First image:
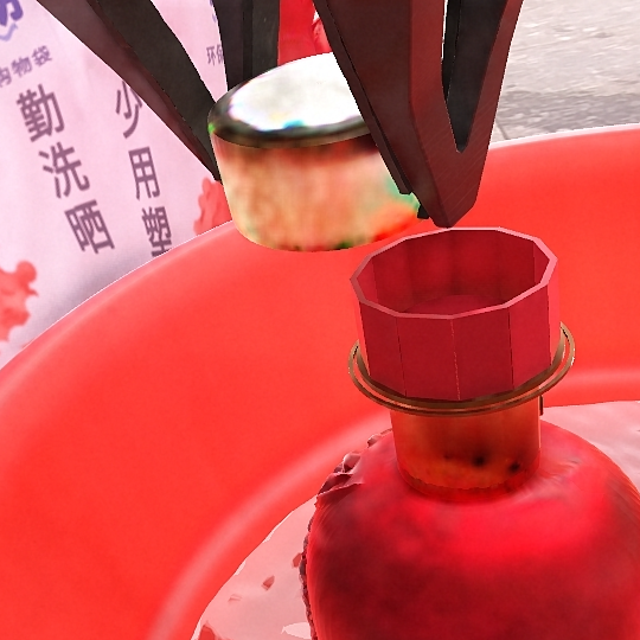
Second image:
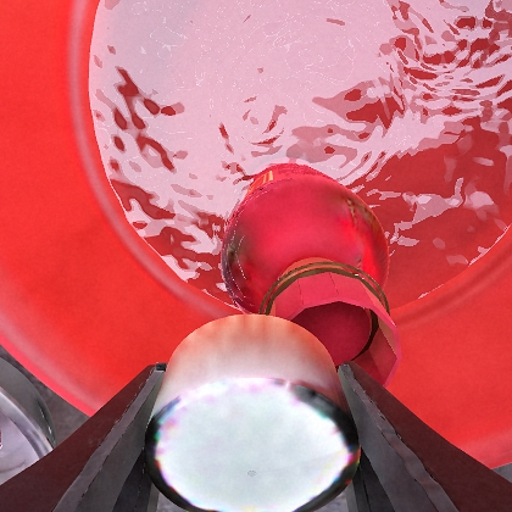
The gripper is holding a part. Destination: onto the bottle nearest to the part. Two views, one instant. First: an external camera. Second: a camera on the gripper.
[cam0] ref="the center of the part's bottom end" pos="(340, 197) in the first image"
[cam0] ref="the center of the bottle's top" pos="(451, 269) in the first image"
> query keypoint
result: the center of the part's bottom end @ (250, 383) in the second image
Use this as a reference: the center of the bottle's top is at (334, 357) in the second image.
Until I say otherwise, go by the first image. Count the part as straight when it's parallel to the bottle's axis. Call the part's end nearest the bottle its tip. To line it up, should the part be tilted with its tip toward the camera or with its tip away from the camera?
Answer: Tilt it 4° with its tip toward the camera.
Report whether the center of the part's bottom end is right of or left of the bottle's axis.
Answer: left
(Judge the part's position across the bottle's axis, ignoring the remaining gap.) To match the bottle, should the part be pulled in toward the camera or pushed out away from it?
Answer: Pulled in
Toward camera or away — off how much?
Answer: 14 mm away from the camera.
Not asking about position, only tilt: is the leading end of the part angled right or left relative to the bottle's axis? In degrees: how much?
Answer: right, 1 deg
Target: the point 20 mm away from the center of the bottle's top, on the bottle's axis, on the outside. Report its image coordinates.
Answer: (442, 173)
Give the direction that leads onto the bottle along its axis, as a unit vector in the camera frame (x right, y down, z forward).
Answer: [0.18, 0.84, 0.51]
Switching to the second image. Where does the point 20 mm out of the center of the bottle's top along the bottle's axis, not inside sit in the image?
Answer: (349, 407)
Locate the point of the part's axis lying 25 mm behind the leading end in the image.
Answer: (251, 474)
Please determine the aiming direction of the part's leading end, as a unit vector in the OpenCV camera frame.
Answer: [0.00, -0.40, 0.92]
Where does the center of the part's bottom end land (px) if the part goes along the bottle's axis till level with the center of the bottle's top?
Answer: (251, 354)
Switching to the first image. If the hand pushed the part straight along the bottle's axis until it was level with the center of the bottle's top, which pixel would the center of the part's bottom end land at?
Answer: (348, 252)
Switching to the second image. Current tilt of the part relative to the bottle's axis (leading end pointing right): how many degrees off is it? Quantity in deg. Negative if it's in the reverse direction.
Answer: -1
